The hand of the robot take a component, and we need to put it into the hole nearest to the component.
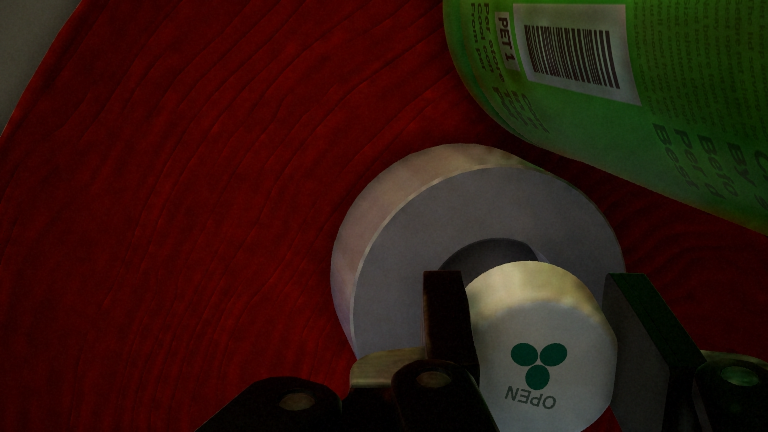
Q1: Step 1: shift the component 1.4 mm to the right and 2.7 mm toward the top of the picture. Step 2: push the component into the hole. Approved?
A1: No. That move goes the wrong way. Swing the component's tail end 11 degrees to the right and 4 degrees toward the top of the picture, pivoting on its leading end. Shift the component 1.4 mm to the right and 2.7 mm toward the bottom of the picture. Then push it straight in.
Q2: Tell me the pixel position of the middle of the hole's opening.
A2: (493, 307)
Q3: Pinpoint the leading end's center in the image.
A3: (523, 331)
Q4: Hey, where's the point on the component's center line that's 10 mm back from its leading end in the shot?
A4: (531, 354)
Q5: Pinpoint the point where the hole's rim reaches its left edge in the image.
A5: (423, 311)
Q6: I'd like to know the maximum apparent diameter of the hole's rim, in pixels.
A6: 143
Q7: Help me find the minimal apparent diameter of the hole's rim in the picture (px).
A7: 130
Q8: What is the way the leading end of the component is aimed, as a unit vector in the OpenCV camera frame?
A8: [-0.01, -0.30, 0.95]
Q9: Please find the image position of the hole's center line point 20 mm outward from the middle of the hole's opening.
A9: (524, 339)
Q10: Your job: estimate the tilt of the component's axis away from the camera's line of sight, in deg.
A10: 26
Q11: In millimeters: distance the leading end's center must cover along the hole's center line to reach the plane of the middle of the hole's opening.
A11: 22.7 mm
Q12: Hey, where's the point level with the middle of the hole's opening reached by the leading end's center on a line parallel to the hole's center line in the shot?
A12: (487, 295)
